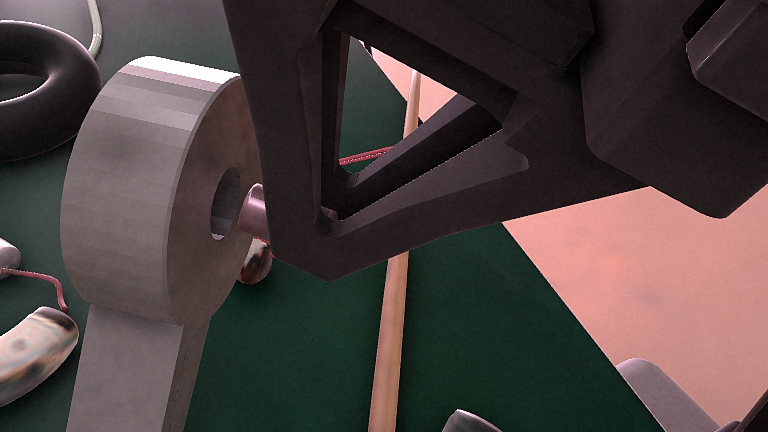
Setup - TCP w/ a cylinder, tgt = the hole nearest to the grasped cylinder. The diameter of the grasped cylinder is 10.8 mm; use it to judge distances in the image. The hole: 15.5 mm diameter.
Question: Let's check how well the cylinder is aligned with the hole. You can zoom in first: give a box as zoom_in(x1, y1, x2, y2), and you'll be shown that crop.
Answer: zoom_in(170, 140, 320, 290)
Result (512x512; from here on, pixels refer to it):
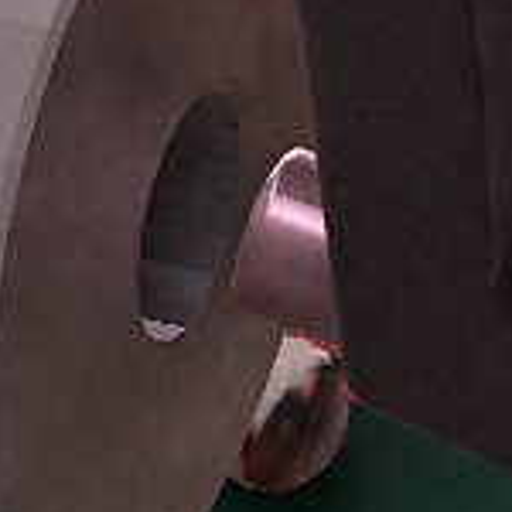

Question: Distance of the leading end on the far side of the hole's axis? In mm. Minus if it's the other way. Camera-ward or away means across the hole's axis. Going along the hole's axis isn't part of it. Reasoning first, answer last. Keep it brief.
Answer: Leading end at [263, 226], hole at [191, 216]
Gap along the axis ≈ 3.3 mm
Pushed straight in, it lands at [213, 215]
Its miss has a component of 21.7 px away from the camera
Scale that way ≈ 5.39 px/mm
Offset = 21.7 / 5.39 = 4.0 mm
Final answer: +4.0

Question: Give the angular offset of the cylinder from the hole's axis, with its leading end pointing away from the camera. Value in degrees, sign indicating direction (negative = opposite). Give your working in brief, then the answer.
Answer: If it were straight, the cylinder would be seen about 73° from end-on
It's seen about 79° from end-on
Its back end leans 79 - 73 = 6° away from the camera, so its leading end points toward the camera
Final answer: -6

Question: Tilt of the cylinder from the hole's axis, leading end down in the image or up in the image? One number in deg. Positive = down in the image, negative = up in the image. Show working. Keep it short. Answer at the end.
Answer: Leading end at [263, 226]
10 mm back along its center line: [414, 280]
If it were straight, that would be at [416, 261]
The difference has a component of 19.3 px down in the image
At about 16.12 px/mm, that's 19.3 / 16.12 = 1.2 mm
Its back end leans asin(1.2 / 10) = 7° that way, so its leading end points up in the image
Final answer: -7

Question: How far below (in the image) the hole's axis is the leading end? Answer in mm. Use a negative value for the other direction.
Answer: -0.4
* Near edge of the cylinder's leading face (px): [245, 223]
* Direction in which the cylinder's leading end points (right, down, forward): [-0.94, -0.34, 0.00]
